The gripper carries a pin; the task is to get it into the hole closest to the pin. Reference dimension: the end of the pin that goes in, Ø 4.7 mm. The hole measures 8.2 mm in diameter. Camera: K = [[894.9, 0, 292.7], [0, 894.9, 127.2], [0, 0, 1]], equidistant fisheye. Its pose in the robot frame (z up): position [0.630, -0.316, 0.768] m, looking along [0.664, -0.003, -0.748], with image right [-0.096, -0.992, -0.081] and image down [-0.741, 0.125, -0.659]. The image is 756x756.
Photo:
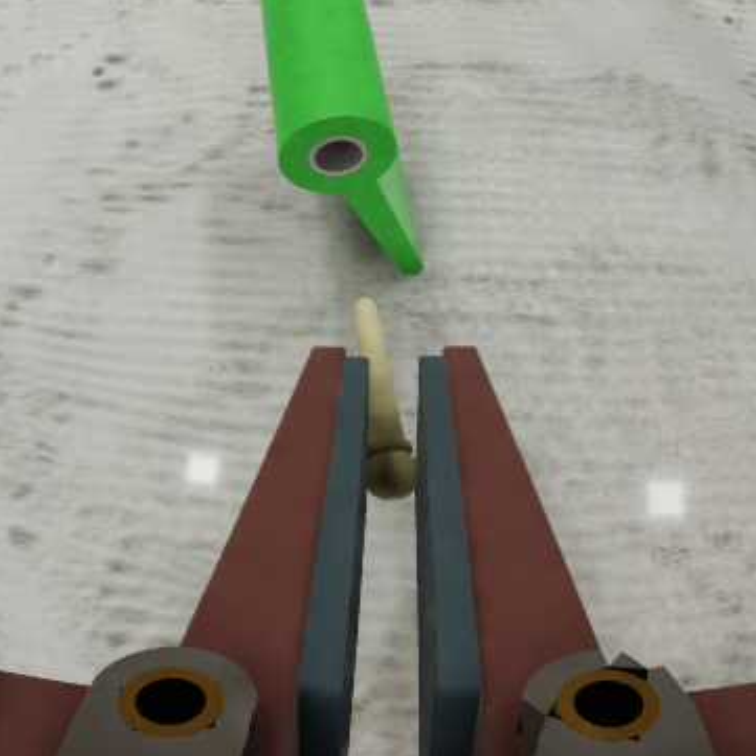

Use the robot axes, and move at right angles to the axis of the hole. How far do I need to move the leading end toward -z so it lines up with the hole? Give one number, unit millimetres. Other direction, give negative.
2.5
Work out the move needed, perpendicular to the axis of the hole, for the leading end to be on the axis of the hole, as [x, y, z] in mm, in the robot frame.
[0.0, 0.1, -2.5]
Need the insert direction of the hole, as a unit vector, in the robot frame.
[1.00, 0.00, 0.00]
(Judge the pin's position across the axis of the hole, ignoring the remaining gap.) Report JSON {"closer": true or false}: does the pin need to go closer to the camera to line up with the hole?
{"closer": false}
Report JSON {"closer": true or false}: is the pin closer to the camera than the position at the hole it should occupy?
{"closer": true}
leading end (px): [364, 302]
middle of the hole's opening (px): [338, 156]
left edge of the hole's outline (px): [313, 160]
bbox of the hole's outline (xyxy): [314, 140, 362, 171]
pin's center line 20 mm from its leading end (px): [384, 428]
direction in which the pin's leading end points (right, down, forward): [-0.10, -0.74, 0.67]
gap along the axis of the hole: 29.9 mm
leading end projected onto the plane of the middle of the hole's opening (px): [338, 146]
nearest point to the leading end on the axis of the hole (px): [363, 311]
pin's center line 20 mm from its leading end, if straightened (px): [384, 428]
